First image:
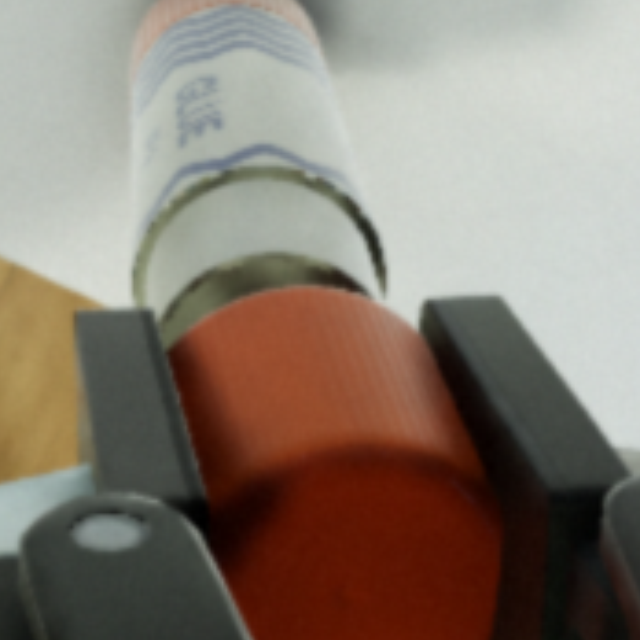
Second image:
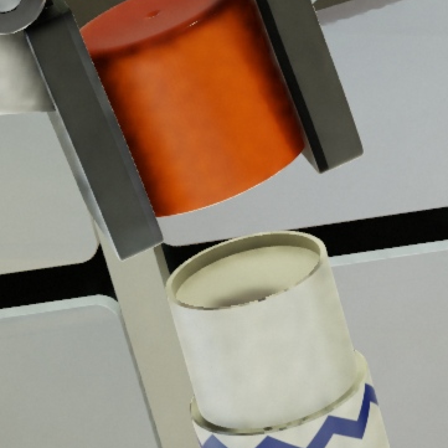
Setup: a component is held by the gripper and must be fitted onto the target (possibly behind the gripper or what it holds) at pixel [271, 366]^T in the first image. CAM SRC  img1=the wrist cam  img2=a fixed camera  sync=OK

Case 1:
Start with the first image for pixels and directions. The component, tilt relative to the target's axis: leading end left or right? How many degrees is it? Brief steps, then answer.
Leading end at [290, 422]
20 mm back along its center line: [336, 561]
If it were straight, that would be at [310, 542]
The difference has a component of 22.5 px right
At about 13.0 px/mm, that's 22.5 / 13.0 = 1.7 mm
Its rear end leans asin(1.7 / 20) = 5° that way, so its leading end points left
=> 5° left
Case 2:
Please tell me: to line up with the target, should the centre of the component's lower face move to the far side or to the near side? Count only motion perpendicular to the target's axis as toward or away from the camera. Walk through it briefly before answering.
The first image: leading end at [290, 422], target at [271, 366]
The second image: leading end at [218, 170], target at [245, 269]
Let g be the gap along the axis, d the offset away from the first image's camera, and s the offset to the right in the first image
s ≈ 0.9 mm
In the first image it looks 5.0 mm out along the axis: 0.44 g + 0.9 d - 0.01 s = 5.0
In the second image it looks 14.3 mm out along the axis: 0.91 g + 0.39 d - 0.13 s = 14.3
Solving: g = 17.0 mm, d = -2.8 mm
=> Far side
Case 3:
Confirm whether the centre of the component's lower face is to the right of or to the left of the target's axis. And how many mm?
0.9 mm right
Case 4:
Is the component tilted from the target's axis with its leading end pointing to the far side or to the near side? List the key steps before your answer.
Leading end at [290, 422]
20 mm back along its center line: [336, 561]
If it were straight, that would be at [310, 542]
The difference has a component of 23.6 px to the far side
At about 11.13 px/mm, that's 23.6 / 11.13 = 2.1 mm
Its rear end leans asin(2.1 / 20) = 6° that way, so its leading end points to the near side
=> Near side
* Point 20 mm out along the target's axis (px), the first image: [287, 469]
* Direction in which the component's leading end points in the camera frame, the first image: [-0.05, -0.48, 0.87]
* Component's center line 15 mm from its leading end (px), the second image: [178, 75]
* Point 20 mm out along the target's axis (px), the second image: [210, 143]
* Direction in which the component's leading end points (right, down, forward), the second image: [0.34, 0.88, 0.32]
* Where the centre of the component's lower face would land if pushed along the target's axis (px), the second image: [248, 278]
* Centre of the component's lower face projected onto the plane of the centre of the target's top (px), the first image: [276, 338]
